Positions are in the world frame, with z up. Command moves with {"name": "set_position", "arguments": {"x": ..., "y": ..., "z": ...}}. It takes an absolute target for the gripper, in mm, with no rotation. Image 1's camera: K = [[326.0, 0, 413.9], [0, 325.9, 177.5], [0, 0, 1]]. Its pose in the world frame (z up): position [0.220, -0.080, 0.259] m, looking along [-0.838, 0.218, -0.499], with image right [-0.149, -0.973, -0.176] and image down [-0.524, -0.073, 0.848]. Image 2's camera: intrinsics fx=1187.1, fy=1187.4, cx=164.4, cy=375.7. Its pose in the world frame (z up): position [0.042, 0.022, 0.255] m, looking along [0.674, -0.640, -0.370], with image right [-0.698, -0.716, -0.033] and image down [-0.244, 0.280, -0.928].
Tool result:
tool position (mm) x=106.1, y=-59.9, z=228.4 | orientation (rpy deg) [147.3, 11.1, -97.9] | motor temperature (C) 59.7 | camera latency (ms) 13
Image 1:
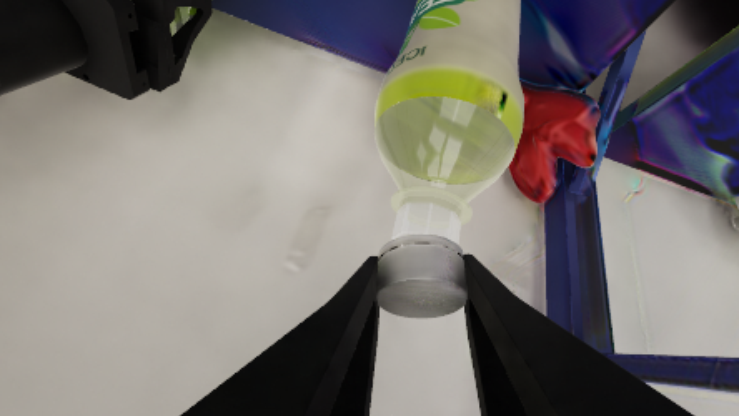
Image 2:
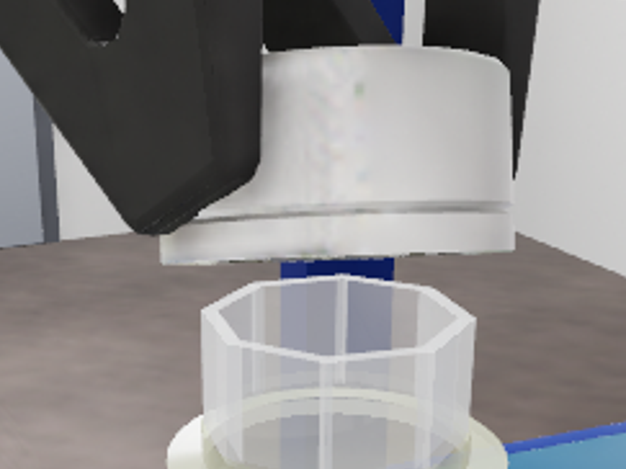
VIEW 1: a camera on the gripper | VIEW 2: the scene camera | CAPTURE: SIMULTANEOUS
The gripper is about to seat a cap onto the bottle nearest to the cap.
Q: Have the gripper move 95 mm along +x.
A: {"name": "set_position", "arguments": {"x": 201.1, "y": -59.9, "z": 228.4}}
